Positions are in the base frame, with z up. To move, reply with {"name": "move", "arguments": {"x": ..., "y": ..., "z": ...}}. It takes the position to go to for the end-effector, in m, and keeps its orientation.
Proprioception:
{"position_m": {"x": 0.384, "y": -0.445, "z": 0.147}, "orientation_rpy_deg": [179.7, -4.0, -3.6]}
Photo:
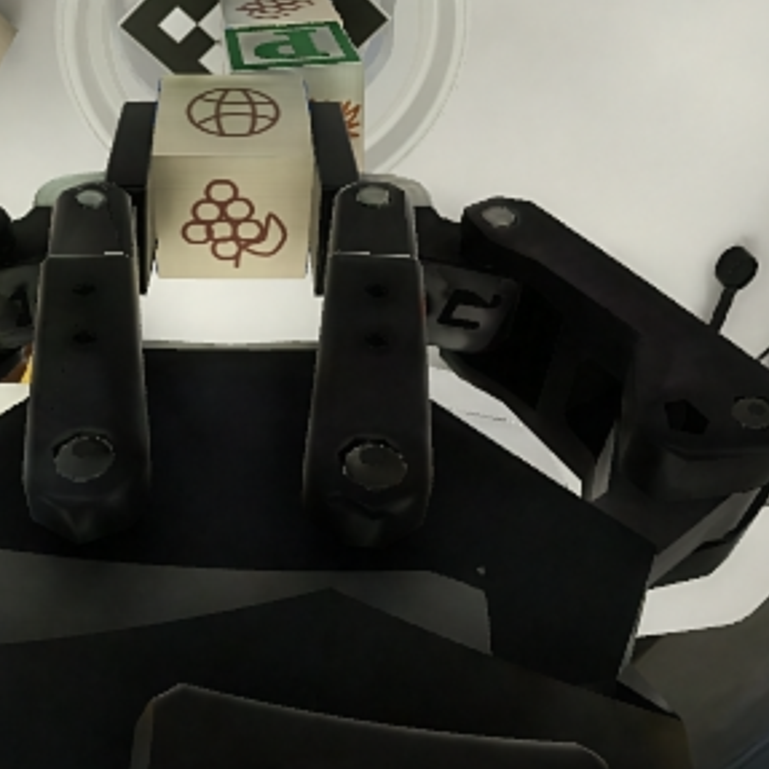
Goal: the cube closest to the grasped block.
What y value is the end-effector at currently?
-0.445 m
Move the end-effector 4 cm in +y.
{"name": "move", "arguments": {"x": 0.384, "y": -0.405, "z": 0.147}}
